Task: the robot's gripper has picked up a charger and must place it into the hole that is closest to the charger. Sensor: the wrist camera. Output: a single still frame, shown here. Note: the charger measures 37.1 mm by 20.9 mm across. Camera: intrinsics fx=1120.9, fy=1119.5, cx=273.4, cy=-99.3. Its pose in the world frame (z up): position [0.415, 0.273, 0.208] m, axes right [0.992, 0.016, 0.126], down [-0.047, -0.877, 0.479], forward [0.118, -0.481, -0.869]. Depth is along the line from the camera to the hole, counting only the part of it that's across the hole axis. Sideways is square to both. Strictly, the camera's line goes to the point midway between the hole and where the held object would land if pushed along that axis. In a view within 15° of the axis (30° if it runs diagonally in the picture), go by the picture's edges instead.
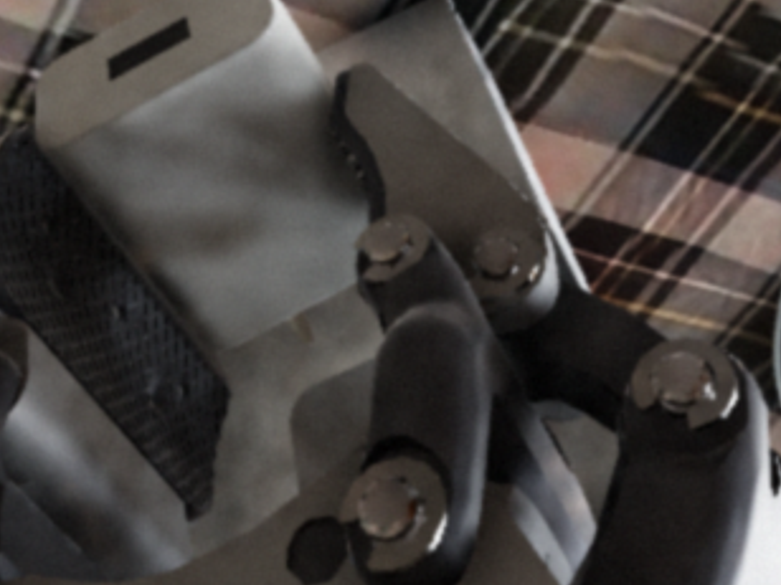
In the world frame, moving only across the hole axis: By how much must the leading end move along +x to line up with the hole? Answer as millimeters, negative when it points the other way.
5
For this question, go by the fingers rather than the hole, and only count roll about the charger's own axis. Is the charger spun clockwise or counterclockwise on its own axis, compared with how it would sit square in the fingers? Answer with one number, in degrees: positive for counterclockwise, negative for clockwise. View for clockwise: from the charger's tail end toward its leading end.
7
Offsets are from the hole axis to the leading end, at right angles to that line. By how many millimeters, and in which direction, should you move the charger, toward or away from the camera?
20 mm toward the camera
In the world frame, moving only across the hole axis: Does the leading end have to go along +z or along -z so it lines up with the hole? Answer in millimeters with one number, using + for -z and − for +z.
-19
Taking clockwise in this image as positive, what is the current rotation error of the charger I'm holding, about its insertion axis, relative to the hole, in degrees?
-5°
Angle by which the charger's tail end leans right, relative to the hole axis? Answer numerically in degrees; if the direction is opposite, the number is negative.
1
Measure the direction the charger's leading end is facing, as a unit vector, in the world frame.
[0.47, -0.89, 0.01]
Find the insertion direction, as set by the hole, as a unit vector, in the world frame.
[0.48, -0.88, 0.00]
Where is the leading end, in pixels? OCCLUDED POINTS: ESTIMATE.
(341, 316)
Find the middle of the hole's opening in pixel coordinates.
(407, 411)
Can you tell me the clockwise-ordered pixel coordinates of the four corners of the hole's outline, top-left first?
(285, 397), (501, 300), (548, 427), (304, 531)
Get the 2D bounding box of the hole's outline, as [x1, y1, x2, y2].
[285, 300, 548, 531]
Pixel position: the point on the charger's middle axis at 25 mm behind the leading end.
(273, 222)
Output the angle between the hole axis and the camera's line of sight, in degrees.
38
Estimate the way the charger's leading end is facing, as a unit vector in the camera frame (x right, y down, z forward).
[0.45, 0.76, 0.47]
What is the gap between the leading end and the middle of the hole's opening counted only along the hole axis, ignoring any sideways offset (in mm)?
3
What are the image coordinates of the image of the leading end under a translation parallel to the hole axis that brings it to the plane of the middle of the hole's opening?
(349, 326)
